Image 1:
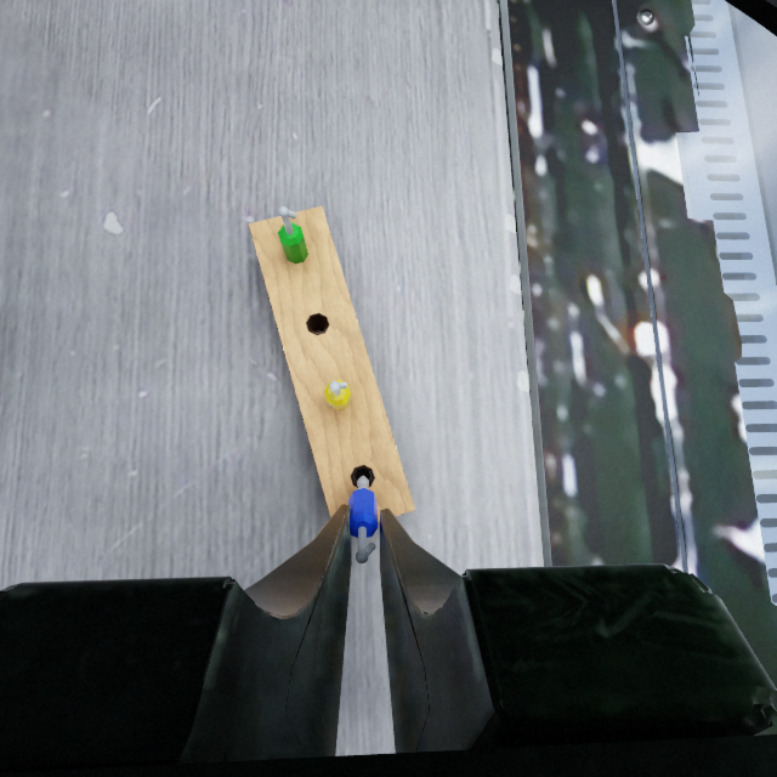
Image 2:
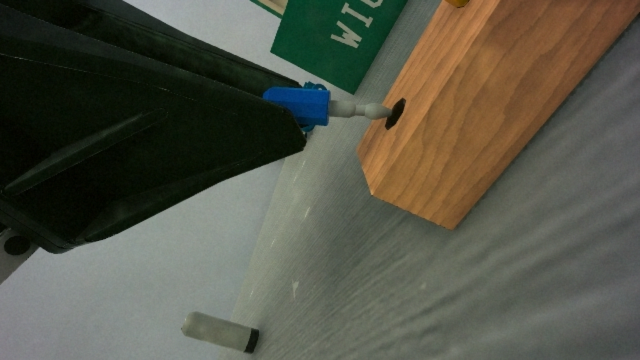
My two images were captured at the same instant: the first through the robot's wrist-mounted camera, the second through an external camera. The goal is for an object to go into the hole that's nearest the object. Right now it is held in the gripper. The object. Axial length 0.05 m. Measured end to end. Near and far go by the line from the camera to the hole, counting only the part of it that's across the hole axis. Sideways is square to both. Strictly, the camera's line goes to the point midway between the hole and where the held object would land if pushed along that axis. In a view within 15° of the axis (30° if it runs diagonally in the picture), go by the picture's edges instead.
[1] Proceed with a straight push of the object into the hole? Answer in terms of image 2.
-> Not yet. Tilt the object's rear end 23° toward the top of the picture and 10° nearer to the camera, pivoting on its leading end. Then slide it straight in.
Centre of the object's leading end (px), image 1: (363, 477)
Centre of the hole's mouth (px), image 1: (362, 477)
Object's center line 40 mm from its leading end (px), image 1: (362, 539)
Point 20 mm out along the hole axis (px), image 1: (362, 479)
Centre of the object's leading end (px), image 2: (392, 112)
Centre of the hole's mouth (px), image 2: (395, 114)
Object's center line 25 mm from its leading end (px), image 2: (300, 106)
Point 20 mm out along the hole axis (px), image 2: (329, 79)
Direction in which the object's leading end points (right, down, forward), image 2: [0.99, 0.09, -0.09]
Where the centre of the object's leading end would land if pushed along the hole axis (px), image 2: (395, 114)
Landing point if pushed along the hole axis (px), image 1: (363, 477)
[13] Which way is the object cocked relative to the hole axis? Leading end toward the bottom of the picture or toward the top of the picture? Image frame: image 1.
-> Up
